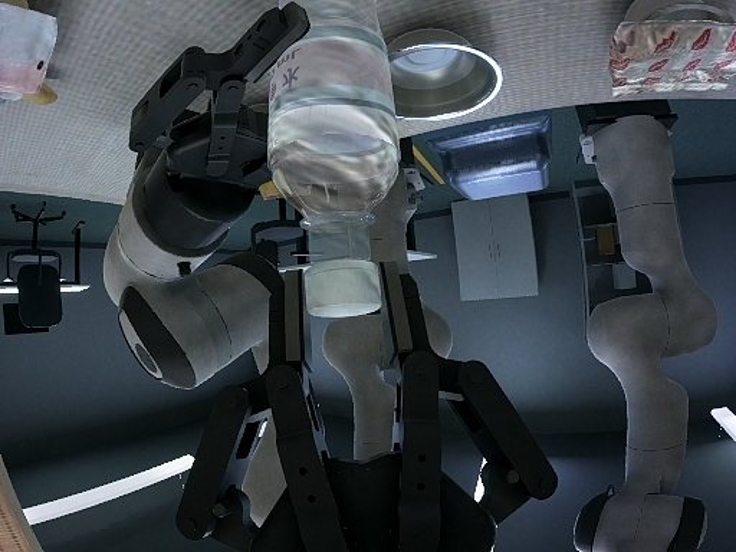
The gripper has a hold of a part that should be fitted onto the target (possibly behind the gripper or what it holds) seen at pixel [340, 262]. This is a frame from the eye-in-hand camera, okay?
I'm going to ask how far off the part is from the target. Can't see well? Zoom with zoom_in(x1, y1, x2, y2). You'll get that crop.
zoom_in(310, 190, 460, 340)
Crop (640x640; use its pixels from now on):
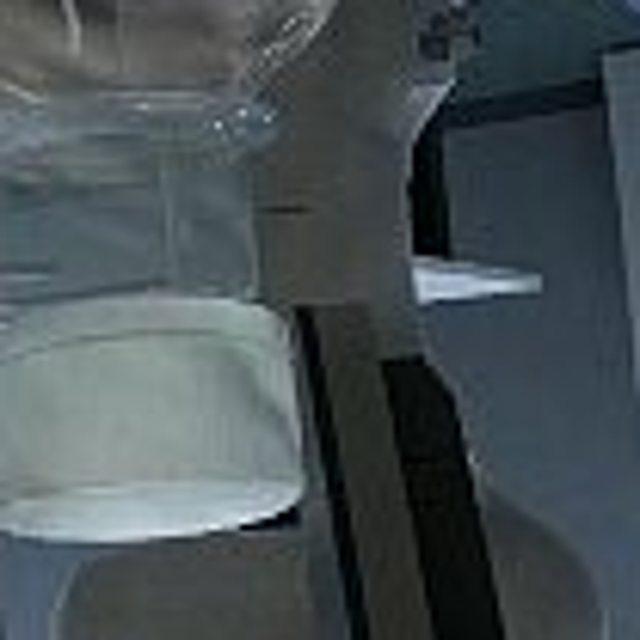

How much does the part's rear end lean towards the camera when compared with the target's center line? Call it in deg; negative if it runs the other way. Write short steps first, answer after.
If it were straight, the part would be seen about 87° from end-on
It's seen about 73° from end-on
Its rear end leans 87 - 73 = 14° nearer to the camera, so its leading end points further from the camera
Answer: 14
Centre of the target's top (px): [129, 307]
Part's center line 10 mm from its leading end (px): [139, 449]
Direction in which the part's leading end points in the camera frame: [-0.10, -0.96, 0.27]
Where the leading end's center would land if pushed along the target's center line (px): [128, 307]
